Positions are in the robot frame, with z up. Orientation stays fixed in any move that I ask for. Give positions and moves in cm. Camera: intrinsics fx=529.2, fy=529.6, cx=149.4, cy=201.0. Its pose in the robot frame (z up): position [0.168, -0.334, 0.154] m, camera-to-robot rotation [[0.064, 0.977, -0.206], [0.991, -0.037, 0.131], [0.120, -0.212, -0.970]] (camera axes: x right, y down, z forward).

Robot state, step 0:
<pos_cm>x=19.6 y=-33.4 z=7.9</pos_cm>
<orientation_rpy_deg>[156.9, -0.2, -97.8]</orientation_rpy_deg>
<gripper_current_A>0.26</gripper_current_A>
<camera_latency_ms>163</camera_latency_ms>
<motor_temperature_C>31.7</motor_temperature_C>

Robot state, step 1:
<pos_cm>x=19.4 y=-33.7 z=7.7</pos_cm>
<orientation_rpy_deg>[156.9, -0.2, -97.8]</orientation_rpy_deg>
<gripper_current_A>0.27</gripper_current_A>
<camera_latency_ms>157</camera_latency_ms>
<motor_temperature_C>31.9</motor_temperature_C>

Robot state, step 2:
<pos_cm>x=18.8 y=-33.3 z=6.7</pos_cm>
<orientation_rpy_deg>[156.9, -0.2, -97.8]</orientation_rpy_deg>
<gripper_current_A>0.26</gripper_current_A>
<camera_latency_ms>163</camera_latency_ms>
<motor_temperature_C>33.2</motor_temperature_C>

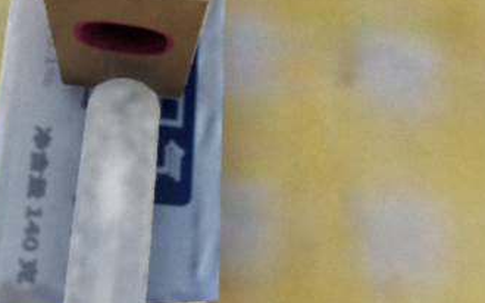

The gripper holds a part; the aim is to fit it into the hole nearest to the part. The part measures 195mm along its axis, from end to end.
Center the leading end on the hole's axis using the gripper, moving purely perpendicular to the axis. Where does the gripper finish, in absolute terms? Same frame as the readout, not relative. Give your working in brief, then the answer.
Now at x=18.8 y=-33.3 z=6.7
Move by x=0.0 y=-0.2 z=1.1
x: 18.8 + 0.0 = 18.8
y: -33.3 - 0.2 = -33.5
z: 6.7 + 1.1 = 7.8
=> x=18.8 y=-33.5 z=7.8
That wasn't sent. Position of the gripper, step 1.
x=19.4 y=-33.7 z=7.7
